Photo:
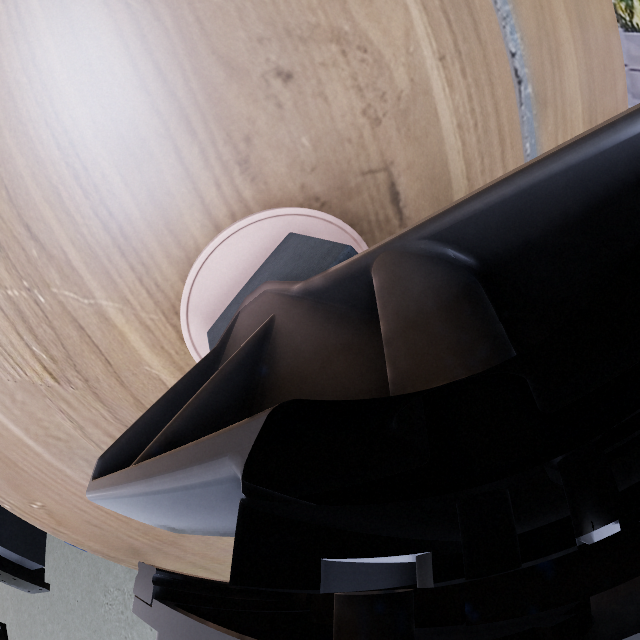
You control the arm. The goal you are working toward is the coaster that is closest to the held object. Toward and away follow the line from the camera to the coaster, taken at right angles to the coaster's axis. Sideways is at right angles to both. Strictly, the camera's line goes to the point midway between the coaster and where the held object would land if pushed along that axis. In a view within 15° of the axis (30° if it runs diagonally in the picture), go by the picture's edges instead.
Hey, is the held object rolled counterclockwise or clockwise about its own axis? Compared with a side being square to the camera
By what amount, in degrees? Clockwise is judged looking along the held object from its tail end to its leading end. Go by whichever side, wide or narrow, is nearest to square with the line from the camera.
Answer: 7° counterclockwise

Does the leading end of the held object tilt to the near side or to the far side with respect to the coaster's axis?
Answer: Far side

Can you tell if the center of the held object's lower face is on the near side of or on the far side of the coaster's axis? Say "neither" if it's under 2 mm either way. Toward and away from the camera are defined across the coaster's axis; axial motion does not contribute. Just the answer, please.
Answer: neither

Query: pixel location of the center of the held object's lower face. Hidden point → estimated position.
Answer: (291, 318)

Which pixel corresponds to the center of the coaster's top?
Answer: (287, 312)

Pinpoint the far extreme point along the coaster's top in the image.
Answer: (324, 371)

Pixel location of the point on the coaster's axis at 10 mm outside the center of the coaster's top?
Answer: (293, 323)

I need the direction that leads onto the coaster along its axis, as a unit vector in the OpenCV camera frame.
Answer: [-0.38, -0.48, 0.79]

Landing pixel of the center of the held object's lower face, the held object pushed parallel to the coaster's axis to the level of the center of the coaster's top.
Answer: (287, 310)

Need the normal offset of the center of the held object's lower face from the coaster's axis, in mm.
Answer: 0.9
